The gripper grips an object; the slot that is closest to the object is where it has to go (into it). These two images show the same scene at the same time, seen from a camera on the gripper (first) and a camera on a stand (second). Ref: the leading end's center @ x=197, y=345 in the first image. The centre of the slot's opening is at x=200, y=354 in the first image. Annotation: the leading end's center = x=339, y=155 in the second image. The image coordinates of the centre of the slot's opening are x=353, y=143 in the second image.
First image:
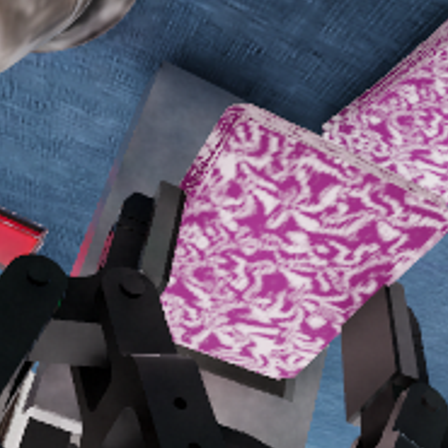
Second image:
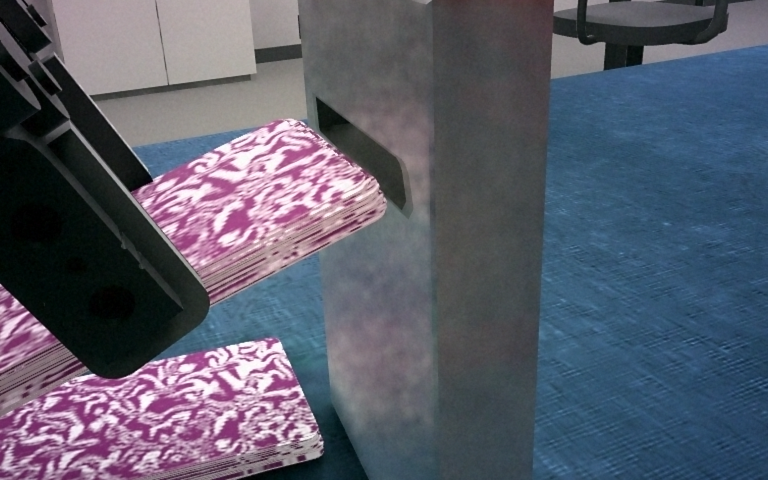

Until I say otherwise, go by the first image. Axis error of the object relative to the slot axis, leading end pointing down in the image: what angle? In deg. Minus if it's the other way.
15.1

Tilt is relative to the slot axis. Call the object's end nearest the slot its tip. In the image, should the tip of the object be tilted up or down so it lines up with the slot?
up

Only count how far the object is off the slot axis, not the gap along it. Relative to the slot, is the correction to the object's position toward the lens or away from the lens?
Away from the lens

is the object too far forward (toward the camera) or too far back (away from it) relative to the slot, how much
too far forward, 1.4 mm

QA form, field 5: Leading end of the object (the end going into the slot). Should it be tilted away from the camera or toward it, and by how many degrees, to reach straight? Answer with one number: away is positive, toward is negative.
9.6°

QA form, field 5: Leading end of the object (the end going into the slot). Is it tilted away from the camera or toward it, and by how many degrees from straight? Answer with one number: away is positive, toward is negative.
-9.6°
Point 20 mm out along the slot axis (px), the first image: x=226, y=342
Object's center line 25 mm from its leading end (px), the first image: x=232, y=304
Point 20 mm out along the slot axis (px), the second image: x=262, y=156
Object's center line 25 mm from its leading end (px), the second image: x=232, y=207
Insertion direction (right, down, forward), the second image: [0.94, -0.17, 0.28]
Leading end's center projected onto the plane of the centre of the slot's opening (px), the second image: x=358, y=152
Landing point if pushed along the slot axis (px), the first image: x=192, y=347
